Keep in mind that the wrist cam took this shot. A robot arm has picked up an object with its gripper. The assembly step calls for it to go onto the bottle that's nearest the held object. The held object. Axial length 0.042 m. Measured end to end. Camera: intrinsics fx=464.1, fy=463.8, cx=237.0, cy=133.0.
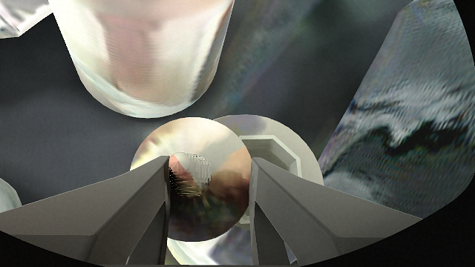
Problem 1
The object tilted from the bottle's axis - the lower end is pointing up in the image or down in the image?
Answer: Up

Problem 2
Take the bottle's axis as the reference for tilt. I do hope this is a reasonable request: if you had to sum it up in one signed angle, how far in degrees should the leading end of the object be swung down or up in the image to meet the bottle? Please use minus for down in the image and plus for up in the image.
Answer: -4°

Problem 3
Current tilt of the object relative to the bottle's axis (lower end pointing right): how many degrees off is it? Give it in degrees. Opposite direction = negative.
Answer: 10

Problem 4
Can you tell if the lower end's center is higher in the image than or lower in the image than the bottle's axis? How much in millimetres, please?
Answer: 4.0 mm lower

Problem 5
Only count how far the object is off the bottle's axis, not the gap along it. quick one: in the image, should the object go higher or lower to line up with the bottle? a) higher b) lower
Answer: a

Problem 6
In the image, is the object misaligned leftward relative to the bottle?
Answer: Yes

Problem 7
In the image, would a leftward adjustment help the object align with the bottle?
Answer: No
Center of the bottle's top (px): (260, 176)
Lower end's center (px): (195, 183)
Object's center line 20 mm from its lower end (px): (188, 174)
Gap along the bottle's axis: 4.8 mm
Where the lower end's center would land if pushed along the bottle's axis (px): (194, 185)
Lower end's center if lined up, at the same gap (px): (263, 173)
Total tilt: 11°
